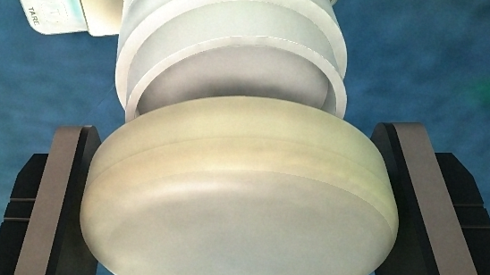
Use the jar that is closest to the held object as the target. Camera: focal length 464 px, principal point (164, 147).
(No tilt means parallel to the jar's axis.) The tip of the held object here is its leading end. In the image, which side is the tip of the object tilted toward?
Right
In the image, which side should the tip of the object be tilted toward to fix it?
Left
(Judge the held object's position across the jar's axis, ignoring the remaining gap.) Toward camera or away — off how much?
4.7 mm away from the camera.
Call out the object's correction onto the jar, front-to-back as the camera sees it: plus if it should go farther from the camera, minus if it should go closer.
-4.7 mm
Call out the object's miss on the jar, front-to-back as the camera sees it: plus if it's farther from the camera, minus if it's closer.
+4.7 mm
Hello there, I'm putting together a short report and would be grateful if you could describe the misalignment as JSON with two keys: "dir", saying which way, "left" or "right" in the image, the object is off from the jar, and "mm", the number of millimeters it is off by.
{"dir": "left", "mm": 2.0}
